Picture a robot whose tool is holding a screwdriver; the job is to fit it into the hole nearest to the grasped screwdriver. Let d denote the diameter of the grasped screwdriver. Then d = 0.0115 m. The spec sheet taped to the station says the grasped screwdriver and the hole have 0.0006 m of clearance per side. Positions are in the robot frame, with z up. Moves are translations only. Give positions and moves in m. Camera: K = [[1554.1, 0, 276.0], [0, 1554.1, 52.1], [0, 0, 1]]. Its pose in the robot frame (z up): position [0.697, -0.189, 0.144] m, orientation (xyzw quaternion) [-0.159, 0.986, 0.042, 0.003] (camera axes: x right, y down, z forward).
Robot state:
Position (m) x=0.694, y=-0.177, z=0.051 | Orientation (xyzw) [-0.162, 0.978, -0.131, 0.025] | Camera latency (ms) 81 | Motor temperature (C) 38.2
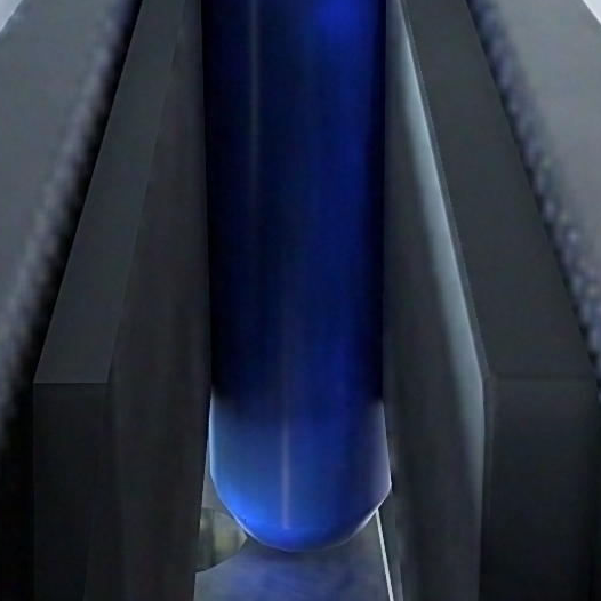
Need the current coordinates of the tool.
x=0.694, y=-0.177, z=0.051
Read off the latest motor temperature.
38.2 C
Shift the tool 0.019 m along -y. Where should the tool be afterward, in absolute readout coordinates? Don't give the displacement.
x=0.694, y=-0.196, z=0.051
